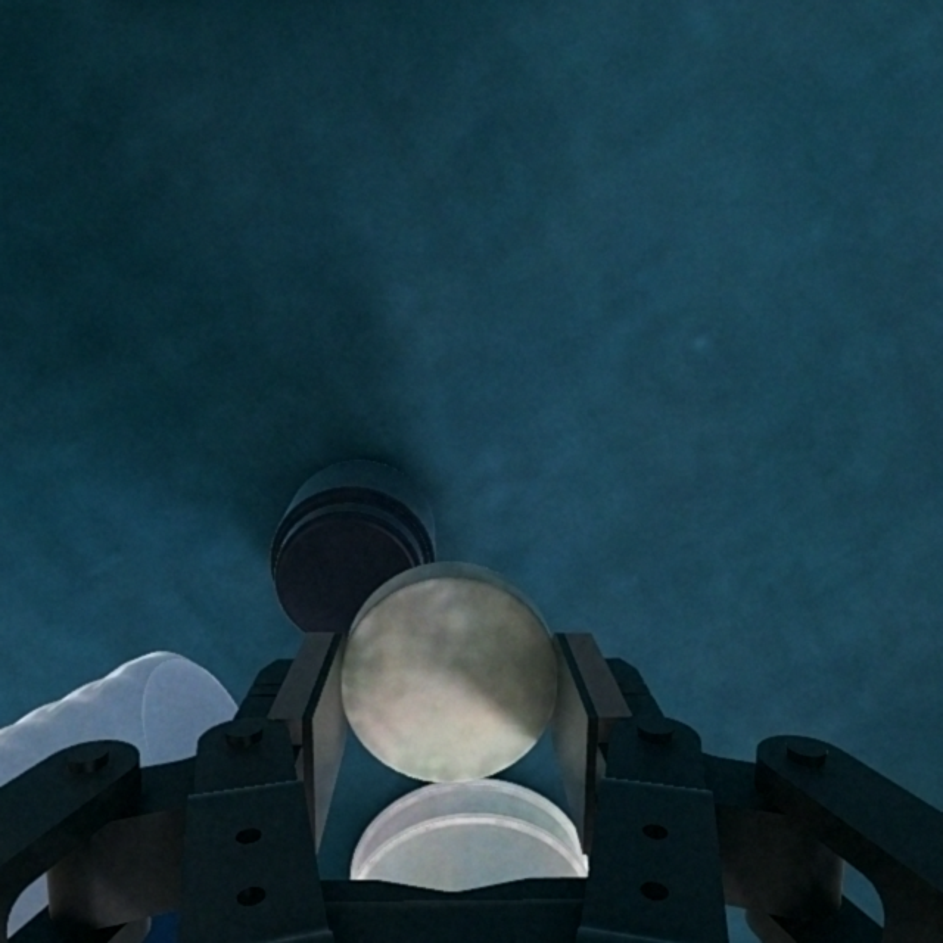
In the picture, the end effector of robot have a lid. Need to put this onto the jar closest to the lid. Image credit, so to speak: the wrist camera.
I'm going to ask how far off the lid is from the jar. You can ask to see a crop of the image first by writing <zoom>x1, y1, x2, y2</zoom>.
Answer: <zoom>170, 300, 700, 830</zoom>
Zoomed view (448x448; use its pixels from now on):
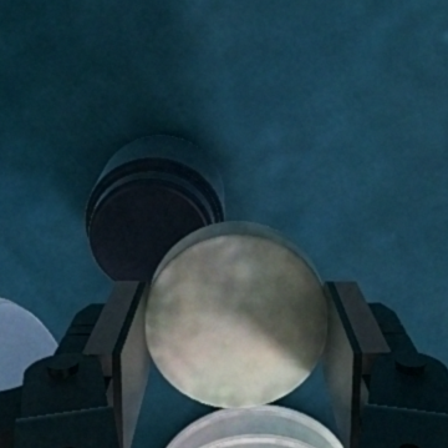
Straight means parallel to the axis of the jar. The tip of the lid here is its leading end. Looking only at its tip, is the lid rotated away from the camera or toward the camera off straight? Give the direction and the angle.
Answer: Away from the camera, 7°
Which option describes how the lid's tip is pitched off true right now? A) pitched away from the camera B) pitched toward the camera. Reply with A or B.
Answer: A
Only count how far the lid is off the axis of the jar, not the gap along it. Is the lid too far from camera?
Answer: No
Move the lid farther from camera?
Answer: Yes
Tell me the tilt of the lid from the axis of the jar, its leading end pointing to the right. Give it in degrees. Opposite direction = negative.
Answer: 1
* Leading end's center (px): [236, 304]
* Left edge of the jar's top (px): [87, 233]
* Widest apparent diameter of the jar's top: 126 px
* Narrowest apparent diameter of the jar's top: 113 px
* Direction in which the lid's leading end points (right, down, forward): [-0.03, -0.18, 0.98]
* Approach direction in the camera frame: [-0.04, -0.31, 0.95]
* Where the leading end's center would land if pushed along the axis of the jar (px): [235, 238]
